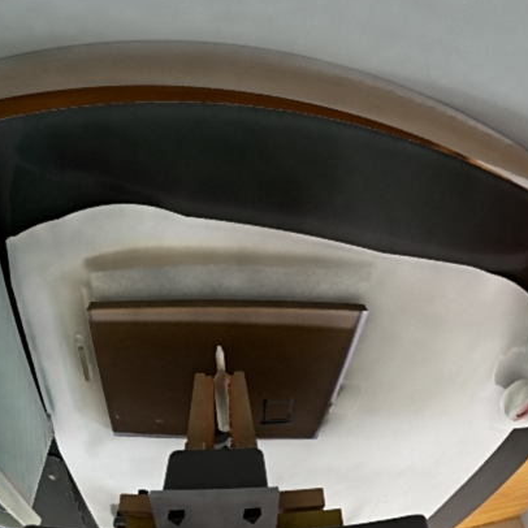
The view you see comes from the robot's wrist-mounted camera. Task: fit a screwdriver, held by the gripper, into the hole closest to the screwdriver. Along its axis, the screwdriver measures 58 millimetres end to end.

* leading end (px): (226,428)
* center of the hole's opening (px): (216,432)
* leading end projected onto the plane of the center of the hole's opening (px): (227,441)
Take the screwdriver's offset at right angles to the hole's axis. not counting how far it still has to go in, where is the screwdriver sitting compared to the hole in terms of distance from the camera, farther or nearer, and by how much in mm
nearer, 6.2 mm
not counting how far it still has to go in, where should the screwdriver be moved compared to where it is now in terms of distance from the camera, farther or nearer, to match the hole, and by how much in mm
farther, 6.2 mm
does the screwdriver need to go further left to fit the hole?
yes
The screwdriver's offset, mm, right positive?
5.5 mm
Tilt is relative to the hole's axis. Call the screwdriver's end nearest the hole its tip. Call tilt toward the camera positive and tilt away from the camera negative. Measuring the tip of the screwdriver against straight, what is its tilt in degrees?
-5°
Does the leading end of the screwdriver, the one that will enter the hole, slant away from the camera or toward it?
away
